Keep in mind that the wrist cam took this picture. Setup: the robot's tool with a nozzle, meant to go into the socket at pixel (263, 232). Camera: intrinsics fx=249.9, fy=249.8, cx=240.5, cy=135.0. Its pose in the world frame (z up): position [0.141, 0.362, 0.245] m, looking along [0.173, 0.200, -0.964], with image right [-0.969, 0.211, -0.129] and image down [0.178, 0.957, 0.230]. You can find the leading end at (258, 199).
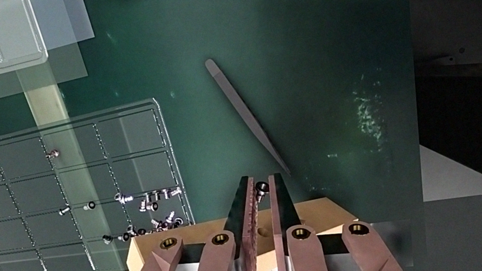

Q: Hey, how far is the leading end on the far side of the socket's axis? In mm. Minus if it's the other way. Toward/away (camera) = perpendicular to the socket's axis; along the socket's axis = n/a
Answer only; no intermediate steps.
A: -14.1
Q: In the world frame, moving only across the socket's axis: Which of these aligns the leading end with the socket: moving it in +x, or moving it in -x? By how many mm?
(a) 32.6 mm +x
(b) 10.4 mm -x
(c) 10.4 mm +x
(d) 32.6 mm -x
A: b
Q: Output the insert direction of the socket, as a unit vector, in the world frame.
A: [0.49, 0.87, 0.00]
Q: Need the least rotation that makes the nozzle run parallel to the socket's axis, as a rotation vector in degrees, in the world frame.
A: [13, -7, -1]
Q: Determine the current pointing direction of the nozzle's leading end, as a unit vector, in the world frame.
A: [0.45, 0.85, -0.26]
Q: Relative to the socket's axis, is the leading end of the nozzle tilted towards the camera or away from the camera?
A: Away
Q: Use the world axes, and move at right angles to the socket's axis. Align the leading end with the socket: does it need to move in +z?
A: No
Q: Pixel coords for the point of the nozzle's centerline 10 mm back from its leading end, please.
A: (263, 187)
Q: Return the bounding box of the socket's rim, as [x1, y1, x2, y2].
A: [257, 227, 270, 237]
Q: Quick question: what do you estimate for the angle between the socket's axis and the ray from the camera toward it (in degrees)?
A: 57°
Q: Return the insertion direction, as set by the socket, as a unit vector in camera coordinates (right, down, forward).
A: [-0.29, 0.92, 0.26]
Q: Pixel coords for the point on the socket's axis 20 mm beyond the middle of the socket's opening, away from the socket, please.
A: (273, 207)
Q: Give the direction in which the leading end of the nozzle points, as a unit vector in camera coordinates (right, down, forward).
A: [-0.22, 0.84, 0.50]
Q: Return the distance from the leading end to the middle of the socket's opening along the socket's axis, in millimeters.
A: 28.8 mm
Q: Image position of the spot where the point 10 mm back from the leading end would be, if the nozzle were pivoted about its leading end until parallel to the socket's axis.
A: (264, 184)
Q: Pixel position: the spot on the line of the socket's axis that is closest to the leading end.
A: (277, 195)
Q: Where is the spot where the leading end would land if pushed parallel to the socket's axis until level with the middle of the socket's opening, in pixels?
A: (244, 238)
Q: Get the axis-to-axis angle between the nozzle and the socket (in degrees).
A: 15°
